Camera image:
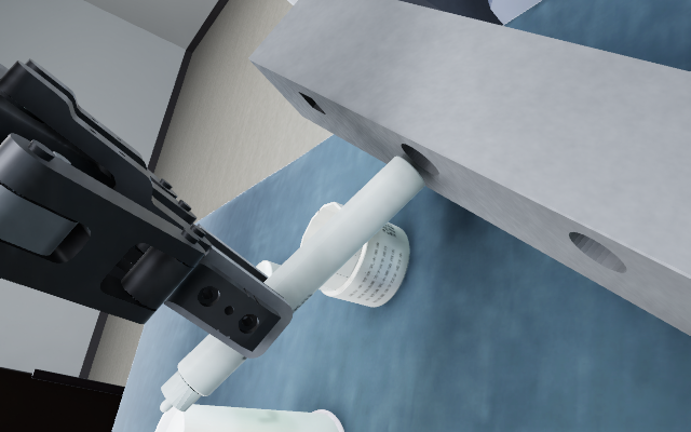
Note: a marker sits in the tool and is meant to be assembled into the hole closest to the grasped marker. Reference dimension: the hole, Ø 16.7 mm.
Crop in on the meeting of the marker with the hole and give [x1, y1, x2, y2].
[260, 100, 490, 330]
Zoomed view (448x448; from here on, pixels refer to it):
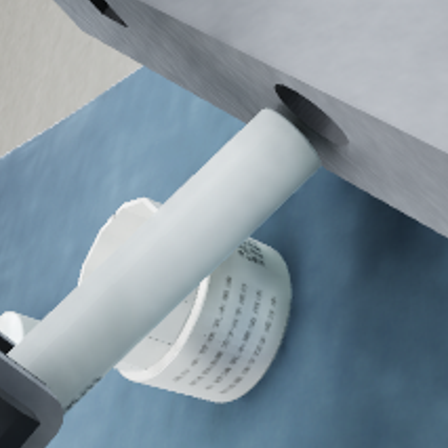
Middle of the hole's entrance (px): (311, 115)
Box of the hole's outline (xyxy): [274, 84, 349, 146]
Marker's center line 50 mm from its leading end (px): (97, 324)
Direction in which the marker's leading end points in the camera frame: [0.72, -0.69, 0.10]
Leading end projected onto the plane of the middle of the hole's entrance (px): (302, 124)

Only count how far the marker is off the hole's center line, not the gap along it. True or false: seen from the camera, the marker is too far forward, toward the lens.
False

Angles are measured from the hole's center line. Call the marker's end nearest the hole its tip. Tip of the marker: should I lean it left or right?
Left.
